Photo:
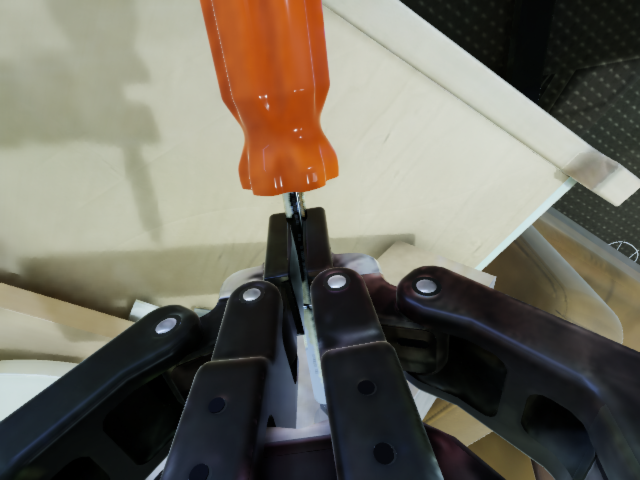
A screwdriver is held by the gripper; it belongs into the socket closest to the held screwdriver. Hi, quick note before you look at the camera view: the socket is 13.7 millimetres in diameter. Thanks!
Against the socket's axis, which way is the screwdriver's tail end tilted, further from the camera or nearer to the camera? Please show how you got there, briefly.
Leading end at (329, 415)
50 mm back along its center line: (313, 322)
If it were straight, that would be at (316, 341)
The difference has a component of 20.1 px further from the camera
At about 2.24 px/mm, that's 20.1 / 2.24 = 9.0 mm
Its tail end leans asin(9.0 / 50) = 10° that way, so its leading end points nearer to the camera
Answer: further
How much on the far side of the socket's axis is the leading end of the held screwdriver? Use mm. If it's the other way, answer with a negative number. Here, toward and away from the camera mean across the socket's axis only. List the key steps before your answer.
Leading end at (329, 415), socket at (329, 418)
Gap along the axis ≈ 4.2 mm
Pushed straight in, it lands at (329, 420)
Its miss has a component of 2.3 px nearer to the camera
Scale that way ≈ 2.29 px/mm
Offset = 2.3 / 2.29 = 1.0 mm
Answer: -1.0
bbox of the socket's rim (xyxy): [314, 403, 345, 434]
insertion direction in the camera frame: [0.10, 0.80, 0.59]
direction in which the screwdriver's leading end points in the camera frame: [0.12, 0.89, 0.43]
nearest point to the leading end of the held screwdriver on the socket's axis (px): (328, 413)
